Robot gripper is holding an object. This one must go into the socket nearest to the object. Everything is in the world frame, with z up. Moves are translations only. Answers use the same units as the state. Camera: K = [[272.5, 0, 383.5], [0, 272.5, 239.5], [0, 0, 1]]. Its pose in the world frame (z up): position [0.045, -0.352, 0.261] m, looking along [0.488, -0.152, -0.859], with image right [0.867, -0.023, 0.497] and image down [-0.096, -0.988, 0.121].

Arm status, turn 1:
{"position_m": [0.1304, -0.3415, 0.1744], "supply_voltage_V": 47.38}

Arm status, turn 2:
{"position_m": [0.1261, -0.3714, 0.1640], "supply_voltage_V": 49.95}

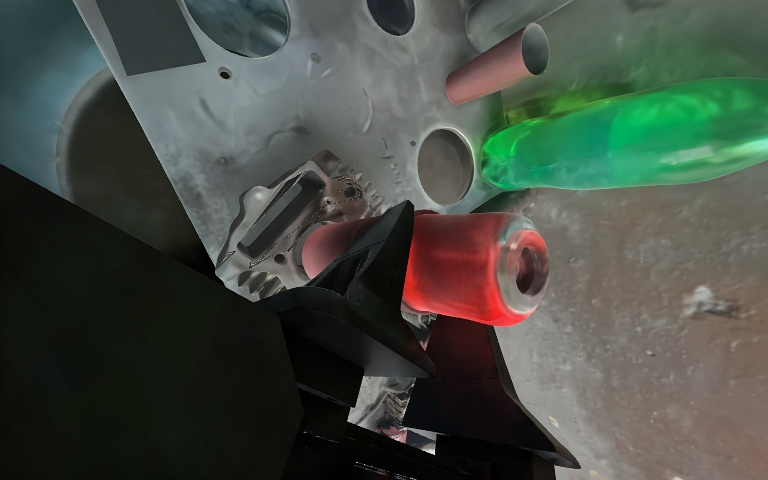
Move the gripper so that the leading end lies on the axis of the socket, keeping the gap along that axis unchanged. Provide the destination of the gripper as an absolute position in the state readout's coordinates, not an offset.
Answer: [0.1256, -0.3711, 0.1640]

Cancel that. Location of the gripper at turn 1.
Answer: [0.1304, -0.3415, 0.1744]

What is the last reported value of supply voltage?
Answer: 49.95 V
